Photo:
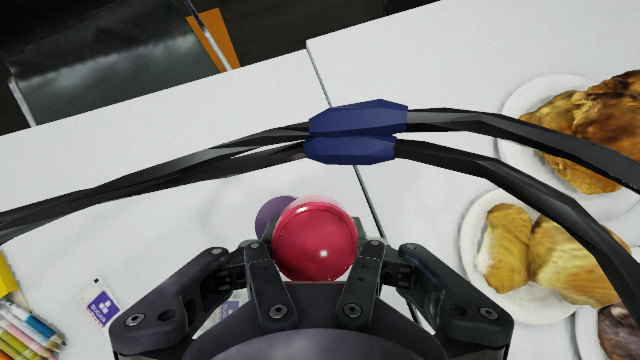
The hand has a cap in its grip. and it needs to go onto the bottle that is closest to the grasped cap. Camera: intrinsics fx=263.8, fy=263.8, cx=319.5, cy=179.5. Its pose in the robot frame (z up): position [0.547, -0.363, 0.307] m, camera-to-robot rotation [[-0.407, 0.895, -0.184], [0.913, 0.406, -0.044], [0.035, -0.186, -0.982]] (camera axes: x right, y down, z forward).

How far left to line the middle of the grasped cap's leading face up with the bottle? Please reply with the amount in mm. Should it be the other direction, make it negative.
22.3

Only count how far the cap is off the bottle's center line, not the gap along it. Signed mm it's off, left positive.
-22.3 mm

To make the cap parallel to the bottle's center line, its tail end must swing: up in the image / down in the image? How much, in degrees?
18° up
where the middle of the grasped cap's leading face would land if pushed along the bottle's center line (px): (314, 231)

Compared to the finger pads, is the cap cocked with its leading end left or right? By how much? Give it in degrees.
1° left

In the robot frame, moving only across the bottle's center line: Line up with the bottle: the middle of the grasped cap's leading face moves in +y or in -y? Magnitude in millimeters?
22.4 mm -y
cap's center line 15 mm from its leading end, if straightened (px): (314, 231)
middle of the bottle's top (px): (283, 224)
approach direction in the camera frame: [-0.04, 0.19, 0.98]

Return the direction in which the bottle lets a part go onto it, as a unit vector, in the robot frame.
[0.00, 0.00, -1.00]

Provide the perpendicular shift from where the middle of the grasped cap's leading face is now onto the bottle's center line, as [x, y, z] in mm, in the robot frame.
[4.6, -22.4, 0.0]

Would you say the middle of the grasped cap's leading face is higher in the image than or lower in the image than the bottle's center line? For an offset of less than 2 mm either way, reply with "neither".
lower

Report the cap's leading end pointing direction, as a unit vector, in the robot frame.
[-0.28, -0.13, -0.95]

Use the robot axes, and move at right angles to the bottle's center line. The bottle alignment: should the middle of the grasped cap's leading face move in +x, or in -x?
+x
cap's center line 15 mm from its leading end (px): (314, 239)
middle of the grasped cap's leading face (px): (314, 231)
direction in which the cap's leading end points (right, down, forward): [-0.03, -0.13, 0.99]
